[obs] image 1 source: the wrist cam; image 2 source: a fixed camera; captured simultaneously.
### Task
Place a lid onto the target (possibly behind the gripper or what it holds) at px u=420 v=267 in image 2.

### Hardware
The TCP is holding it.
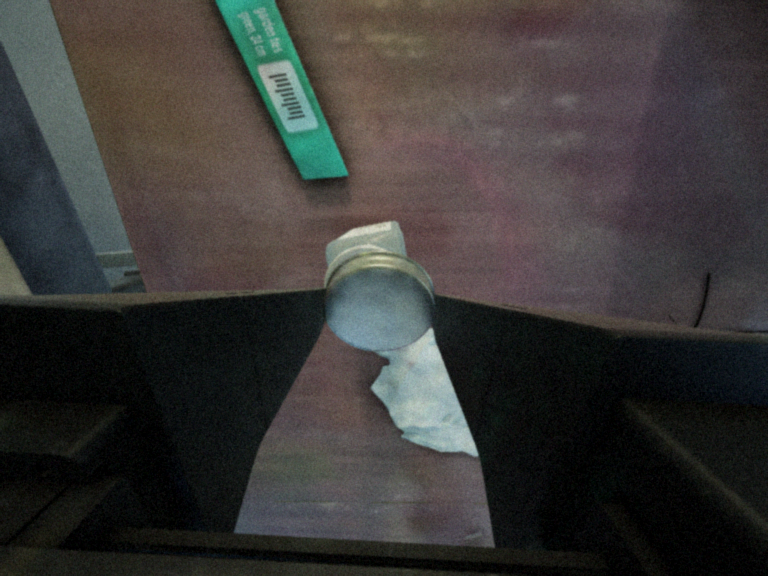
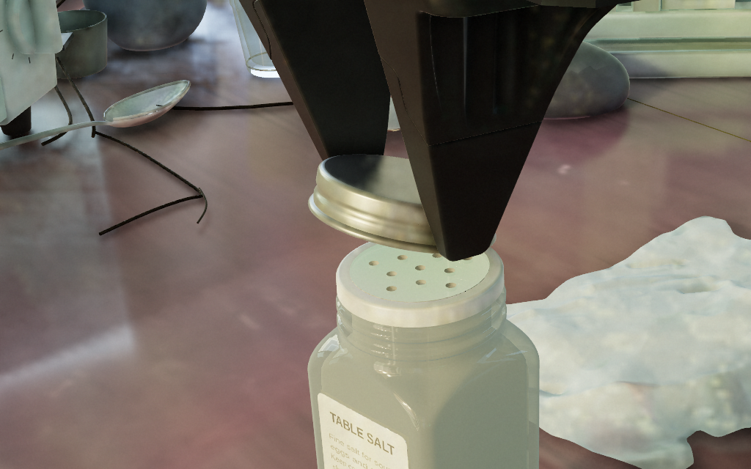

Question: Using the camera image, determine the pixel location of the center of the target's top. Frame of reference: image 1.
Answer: (366, 290)
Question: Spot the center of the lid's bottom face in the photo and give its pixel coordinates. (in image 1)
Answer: (380, 298)
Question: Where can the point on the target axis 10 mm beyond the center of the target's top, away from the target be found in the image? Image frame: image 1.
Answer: (363, 298)
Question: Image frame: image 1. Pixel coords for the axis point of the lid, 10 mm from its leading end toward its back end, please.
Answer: (379, 313)
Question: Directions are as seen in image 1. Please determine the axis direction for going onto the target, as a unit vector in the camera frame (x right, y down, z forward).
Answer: [0.02, -0.31, 0.95]
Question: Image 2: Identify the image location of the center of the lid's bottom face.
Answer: (401, 222)
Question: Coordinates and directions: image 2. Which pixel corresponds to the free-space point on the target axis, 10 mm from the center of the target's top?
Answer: (418, 228)
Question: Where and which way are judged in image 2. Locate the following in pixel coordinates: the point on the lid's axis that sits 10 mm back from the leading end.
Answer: (409, 181)
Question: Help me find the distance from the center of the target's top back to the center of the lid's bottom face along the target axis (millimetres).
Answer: 9.2 mm
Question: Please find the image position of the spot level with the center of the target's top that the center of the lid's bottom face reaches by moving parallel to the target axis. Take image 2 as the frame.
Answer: (403, 256)
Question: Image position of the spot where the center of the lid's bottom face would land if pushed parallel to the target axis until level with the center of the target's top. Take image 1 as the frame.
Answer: (380, 290)
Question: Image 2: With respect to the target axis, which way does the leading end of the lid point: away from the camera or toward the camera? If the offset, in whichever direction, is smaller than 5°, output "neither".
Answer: toward
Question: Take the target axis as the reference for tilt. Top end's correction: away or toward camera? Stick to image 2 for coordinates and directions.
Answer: toward
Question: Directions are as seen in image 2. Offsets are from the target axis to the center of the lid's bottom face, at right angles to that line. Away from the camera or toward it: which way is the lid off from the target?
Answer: away
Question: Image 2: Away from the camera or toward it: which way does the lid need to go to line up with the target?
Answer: toward
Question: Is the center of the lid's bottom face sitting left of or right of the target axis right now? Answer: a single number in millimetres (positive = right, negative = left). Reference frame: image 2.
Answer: -3.8
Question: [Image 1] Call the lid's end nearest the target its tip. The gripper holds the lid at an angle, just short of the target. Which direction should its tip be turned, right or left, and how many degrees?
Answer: Right, 3 degrees
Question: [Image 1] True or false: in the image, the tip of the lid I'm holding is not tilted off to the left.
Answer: False
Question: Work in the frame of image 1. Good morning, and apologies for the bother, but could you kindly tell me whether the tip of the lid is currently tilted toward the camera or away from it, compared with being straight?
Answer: Toward
